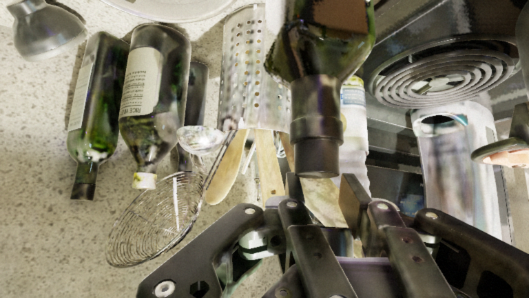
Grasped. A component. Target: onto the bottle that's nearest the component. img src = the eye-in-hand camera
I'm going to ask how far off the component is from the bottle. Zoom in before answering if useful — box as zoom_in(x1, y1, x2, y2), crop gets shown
zoom_in(280, 150, 380, 250)
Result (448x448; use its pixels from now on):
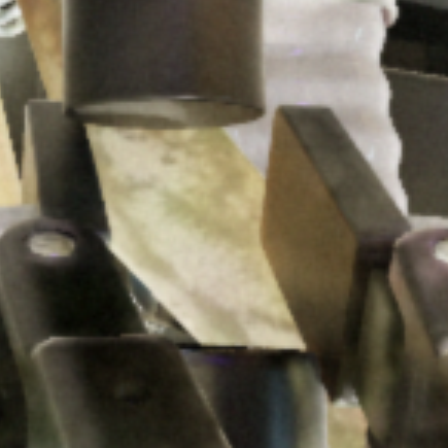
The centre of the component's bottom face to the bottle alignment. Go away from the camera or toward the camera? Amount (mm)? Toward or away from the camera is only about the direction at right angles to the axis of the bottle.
Unclear from this view: somewhere between 13 mm toward and 2 mm toward. A closer look or another angle would help.
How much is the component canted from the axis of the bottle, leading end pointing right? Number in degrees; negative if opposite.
0.4
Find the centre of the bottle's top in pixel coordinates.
(163, 116)
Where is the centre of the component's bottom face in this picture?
(193, 346)
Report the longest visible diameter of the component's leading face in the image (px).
253
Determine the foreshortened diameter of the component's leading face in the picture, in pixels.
8
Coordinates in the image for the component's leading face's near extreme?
(194, 350)
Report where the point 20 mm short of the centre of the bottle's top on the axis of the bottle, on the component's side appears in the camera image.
(166, 283)
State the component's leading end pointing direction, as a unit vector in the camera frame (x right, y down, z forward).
[0.03, -0.97, 0.24]
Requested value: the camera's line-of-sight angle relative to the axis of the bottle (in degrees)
81.3
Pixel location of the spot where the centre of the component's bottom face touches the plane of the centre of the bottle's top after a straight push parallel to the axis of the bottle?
(188, 121)
